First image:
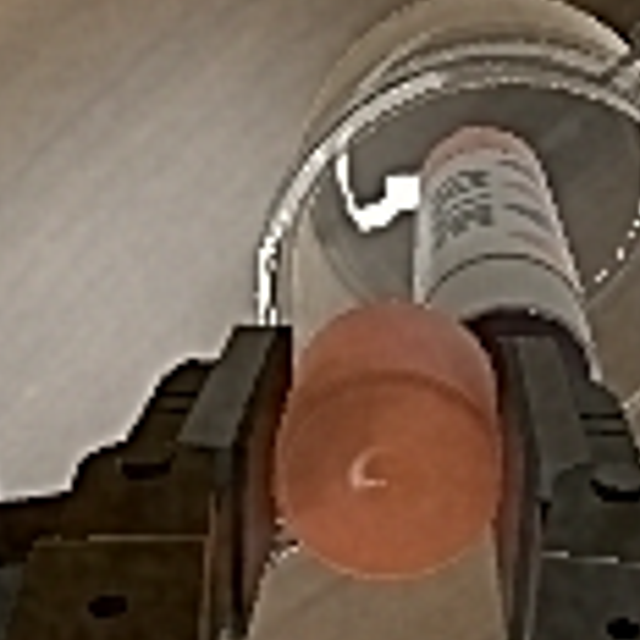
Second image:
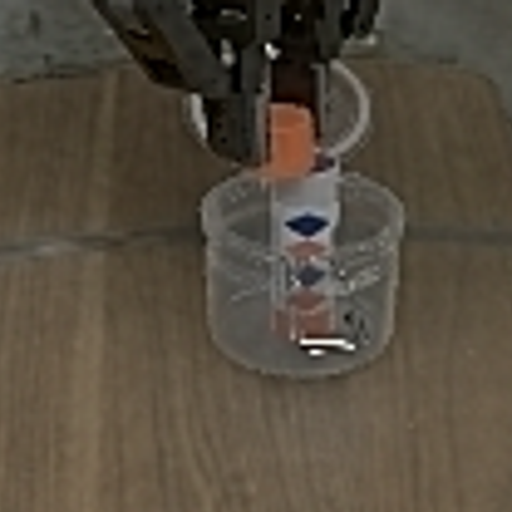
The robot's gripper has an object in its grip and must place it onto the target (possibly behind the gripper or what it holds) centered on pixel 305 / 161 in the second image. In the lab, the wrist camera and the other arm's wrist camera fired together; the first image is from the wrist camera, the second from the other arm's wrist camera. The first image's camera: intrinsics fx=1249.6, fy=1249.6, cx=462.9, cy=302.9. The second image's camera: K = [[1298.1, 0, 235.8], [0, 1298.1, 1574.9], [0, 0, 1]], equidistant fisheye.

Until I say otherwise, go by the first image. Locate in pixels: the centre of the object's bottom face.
[394, 397]

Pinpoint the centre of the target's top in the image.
[510, 387]

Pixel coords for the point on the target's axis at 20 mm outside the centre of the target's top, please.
[520, 457]

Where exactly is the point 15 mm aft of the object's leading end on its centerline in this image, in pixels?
[390, 445]

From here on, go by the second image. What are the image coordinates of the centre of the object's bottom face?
[277, 164]

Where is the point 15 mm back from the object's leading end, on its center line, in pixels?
[275, 134]

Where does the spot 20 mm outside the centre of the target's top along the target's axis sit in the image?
[305, 123]

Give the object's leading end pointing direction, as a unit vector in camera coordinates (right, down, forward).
[0.07, -0.02, 1.00]

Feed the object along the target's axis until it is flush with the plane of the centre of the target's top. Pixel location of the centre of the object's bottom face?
[277, 174]

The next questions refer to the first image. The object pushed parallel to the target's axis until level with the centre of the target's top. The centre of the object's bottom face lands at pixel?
[395, 380]

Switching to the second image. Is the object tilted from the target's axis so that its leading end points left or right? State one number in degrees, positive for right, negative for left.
3

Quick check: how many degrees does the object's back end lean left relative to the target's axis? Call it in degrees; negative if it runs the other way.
3

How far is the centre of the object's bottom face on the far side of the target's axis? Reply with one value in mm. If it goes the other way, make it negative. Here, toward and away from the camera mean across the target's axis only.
-12.1

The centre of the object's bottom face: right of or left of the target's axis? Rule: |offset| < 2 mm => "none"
left

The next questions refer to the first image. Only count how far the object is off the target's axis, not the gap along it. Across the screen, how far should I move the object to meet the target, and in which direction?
15.7 mm to the right

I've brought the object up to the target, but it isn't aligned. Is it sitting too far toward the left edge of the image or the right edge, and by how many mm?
The left edge, 15.7 mm
